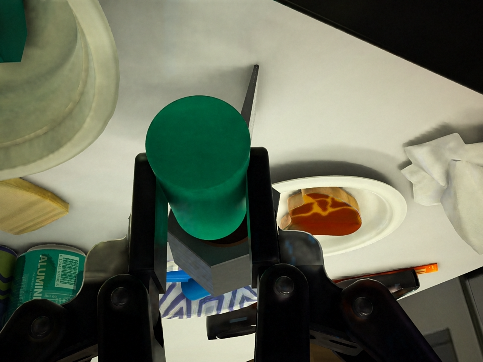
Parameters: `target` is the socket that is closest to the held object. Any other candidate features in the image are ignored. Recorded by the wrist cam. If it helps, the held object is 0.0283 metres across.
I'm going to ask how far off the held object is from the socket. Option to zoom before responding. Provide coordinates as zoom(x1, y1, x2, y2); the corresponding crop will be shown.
zoom(100, 50, 380, 330)
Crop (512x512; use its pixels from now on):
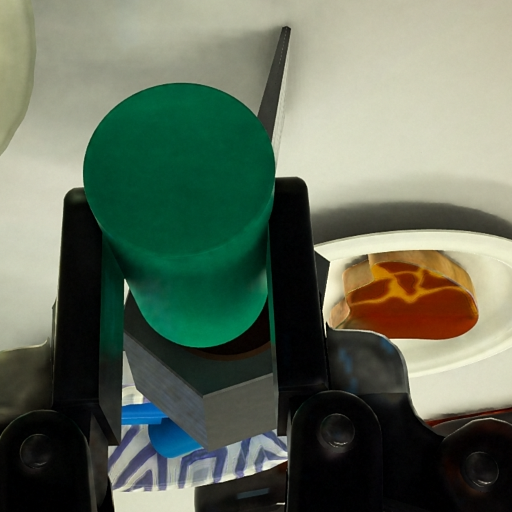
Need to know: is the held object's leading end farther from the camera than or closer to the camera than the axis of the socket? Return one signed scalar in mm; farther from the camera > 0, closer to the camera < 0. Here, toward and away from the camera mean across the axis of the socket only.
-3.5
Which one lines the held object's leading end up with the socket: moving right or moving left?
Right
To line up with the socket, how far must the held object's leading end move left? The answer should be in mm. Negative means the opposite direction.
-5.3
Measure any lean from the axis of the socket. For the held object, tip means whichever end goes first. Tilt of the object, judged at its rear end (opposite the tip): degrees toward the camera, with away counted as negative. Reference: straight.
11°
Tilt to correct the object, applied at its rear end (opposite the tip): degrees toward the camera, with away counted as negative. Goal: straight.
-11°
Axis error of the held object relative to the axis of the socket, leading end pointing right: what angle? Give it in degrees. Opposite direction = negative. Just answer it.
+1
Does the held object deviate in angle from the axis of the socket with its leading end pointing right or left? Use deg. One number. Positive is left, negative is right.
-1
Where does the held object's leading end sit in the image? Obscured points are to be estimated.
[201, 282]
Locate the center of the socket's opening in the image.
[226, 292]
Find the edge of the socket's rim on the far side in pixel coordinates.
[222, 234]
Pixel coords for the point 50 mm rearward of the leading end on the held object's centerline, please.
[183, 191]
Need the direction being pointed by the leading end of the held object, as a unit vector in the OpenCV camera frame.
[-0.01, 0.33, 0.94]
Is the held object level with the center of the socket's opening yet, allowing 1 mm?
No
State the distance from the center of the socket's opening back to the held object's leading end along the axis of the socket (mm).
12.3 mm
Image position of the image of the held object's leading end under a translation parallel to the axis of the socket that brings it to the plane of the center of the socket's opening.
[204, 307]
